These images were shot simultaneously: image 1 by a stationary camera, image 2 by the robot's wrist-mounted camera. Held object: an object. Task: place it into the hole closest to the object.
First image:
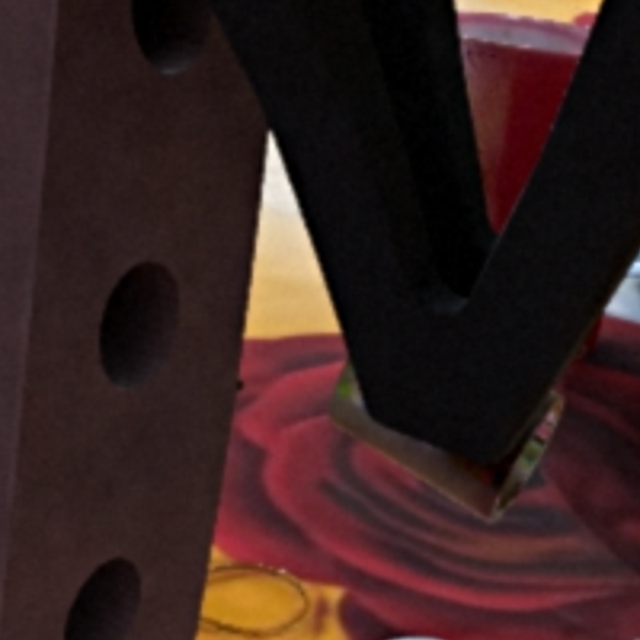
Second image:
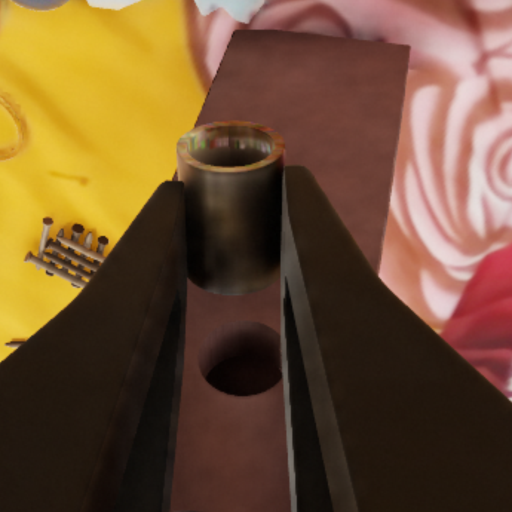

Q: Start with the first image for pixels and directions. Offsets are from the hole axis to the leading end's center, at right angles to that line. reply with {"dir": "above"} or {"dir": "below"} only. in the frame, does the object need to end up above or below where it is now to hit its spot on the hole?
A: {"dir": "below"}
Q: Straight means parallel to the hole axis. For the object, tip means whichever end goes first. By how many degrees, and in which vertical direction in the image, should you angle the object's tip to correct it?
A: 13.9° down
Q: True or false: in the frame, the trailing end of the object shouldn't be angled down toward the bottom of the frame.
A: True
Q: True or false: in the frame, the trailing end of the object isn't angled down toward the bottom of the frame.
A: False
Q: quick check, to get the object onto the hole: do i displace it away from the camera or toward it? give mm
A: away from the camera, 0.7 mm
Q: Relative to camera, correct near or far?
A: Far
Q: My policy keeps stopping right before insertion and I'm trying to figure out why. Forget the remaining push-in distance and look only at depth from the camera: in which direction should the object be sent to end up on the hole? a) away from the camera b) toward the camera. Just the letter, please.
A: a
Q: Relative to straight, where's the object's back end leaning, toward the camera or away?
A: It's leaning away from the camera.
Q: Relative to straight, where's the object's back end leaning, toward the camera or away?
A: It's leaning away from the camera.
